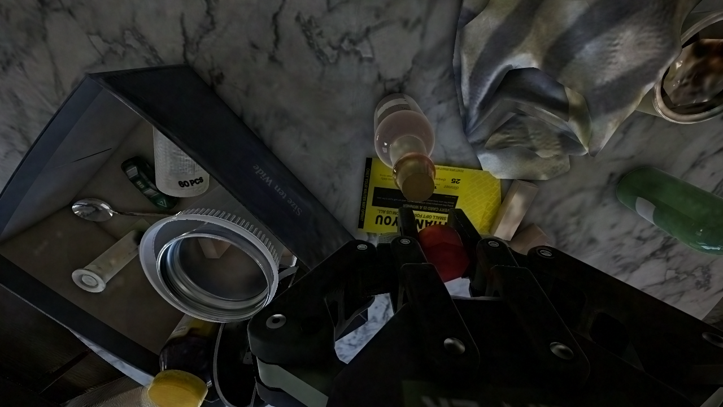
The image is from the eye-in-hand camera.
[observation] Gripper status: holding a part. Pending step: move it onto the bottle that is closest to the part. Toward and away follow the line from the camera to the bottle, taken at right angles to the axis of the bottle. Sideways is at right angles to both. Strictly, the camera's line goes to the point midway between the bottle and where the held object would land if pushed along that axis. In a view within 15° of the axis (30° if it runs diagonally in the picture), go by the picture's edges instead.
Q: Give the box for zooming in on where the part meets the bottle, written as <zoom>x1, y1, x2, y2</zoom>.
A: <zoom>350, 150, 510, 310</zoom>
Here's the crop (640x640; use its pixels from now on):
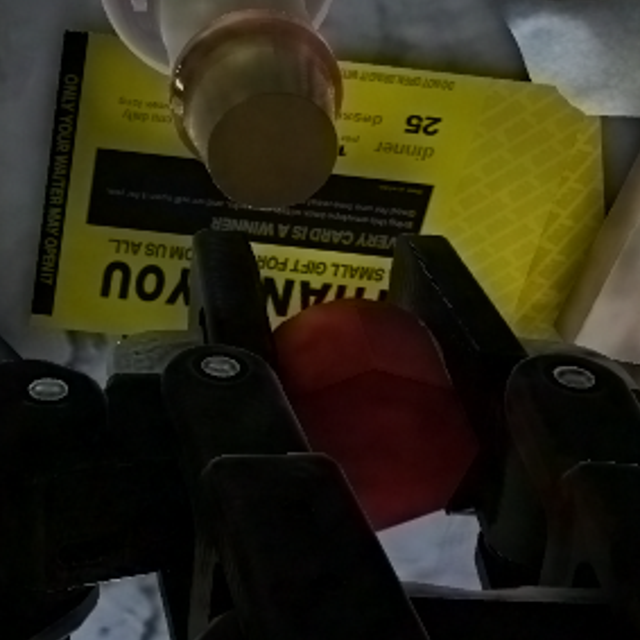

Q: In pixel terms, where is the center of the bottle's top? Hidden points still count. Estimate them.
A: (272, 152)

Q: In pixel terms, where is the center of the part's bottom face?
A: (346, 378)

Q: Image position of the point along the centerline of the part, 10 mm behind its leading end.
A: (362, 429)

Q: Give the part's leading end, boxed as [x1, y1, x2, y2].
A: [251, 298, 443, 452]

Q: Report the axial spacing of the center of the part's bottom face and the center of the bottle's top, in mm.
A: 29

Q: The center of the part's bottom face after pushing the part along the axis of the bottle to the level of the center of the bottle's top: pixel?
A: (309, 256)

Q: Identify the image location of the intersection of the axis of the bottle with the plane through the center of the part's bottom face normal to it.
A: (304, 262)

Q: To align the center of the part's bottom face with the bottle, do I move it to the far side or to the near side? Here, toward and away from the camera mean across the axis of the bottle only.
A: Near side

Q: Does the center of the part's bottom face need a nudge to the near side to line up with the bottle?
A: Yes

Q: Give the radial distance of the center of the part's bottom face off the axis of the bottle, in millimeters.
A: 18
